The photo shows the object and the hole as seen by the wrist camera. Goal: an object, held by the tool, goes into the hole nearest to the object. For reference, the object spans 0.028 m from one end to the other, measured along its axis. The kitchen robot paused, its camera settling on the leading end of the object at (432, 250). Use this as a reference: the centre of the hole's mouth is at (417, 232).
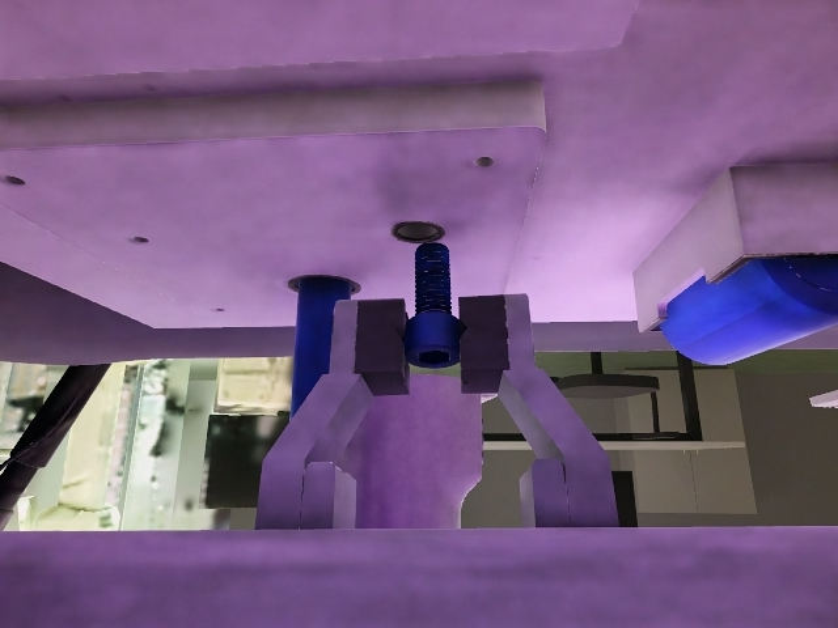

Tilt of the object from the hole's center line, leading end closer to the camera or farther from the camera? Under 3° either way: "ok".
Farther
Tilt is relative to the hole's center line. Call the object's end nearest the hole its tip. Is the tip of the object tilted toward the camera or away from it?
away
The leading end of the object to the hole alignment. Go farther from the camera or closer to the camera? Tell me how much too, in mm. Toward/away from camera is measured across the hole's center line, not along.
Closer, 2.4 mm
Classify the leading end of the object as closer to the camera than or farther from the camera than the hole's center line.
Farther
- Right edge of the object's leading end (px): (449, 250)
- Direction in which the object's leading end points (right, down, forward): [0.01, -0.87, 0.49]
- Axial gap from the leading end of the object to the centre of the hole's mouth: 3.6 mm
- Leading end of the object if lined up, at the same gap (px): (417, 246)
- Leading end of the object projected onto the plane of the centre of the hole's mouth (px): (431, 236)
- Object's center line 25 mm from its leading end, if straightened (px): (432, 354)
